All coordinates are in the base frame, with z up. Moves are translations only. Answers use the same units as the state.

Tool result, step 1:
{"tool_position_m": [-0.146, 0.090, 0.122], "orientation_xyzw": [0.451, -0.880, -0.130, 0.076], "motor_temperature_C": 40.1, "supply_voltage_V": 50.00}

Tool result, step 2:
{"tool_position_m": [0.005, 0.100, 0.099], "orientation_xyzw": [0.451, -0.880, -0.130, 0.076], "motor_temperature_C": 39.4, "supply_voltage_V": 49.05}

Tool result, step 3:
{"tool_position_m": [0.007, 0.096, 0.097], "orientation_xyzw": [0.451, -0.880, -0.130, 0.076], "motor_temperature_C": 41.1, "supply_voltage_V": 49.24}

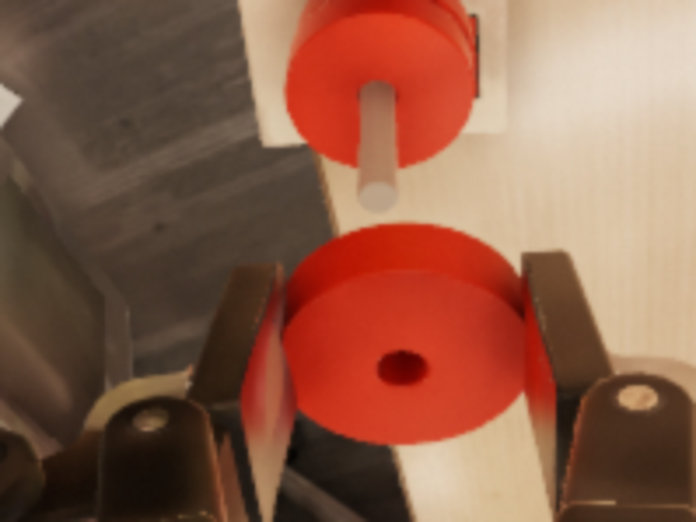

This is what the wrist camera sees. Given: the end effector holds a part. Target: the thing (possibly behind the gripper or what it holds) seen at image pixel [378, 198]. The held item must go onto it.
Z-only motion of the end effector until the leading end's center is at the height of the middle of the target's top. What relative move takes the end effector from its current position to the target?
[0.000, 0.000, -0.030]
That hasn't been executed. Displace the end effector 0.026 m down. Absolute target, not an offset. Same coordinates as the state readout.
[0.007, 0.096, 0.071]
